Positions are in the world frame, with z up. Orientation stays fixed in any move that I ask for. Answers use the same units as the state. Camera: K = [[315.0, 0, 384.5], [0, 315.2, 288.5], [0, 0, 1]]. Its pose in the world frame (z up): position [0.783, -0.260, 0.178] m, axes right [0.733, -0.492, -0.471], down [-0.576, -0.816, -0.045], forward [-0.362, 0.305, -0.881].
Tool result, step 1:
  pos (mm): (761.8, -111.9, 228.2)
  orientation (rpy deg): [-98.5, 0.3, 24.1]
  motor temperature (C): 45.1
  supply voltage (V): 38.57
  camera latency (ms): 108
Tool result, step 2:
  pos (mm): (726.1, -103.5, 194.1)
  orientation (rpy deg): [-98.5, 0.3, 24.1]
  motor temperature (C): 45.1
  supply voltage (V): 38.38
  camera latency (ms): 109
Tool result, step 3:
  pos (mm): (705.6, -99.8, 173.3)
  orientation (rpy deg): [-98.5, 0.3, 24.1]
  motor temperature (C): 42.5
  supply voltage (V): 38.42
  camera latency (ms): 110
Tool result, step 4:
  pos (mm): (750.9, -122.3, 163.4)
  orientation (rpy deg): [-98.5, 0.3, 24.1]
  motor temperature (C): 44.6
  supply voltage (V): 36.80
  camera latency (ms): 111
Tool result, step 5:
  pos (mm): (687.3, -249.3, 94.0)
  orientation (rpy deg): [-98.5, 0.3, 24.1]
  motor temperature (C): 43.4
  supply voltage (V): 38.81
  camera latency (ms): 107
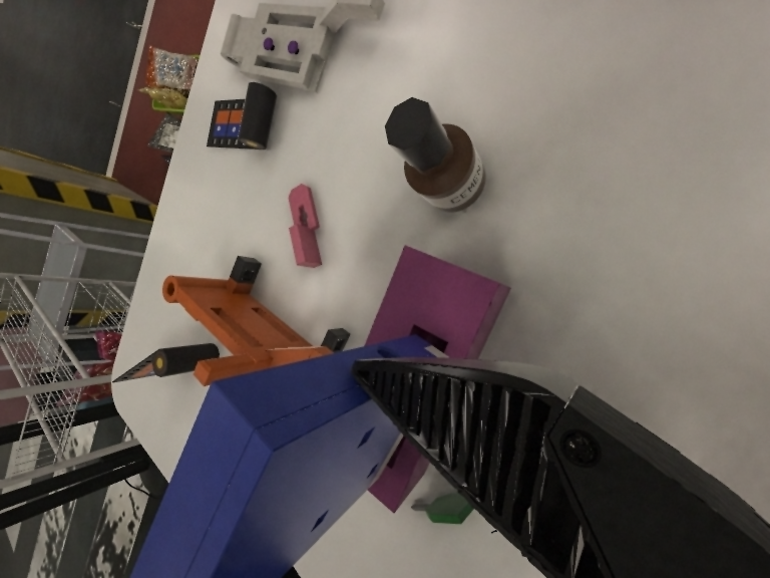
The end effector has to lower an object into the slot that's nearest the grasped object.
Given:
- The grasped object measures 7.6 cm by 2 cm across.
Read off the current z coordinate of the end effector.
94.0
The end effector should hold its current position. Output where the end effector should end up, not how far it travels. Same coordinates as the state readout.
(687.3, -249.3, 94.0)
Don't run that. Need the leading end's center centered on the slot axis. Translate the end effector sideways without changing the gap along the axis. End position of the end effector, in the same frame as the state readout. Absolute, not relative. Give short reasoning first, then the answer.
Now at (687.3, -249.3, 94.0)
Move by (1.4, 2.8, 0.0)
x: 687.3 + 1.4 = 688.7
y: -249.3 + 2.8 = -246.5
z: 94.0 + 0.0 = 94.0
Answer: (688.7, -246.5, 94.0)
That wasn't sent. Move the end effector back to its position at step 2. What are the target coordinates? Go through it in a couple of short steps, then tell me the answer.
Now at (687.3, -249.3, 94.0)
Move by (38.8, 145.8, 100.1)
x: 687.3 + 38.8 = 726.1
y: -249.3 + 145.8 = -103.5
z: 94.0 + 100.1 = 194.1
Answer: (726.1, -103.5, 194.1)
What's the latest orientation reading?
[-98.5, 0.3, 24.1]
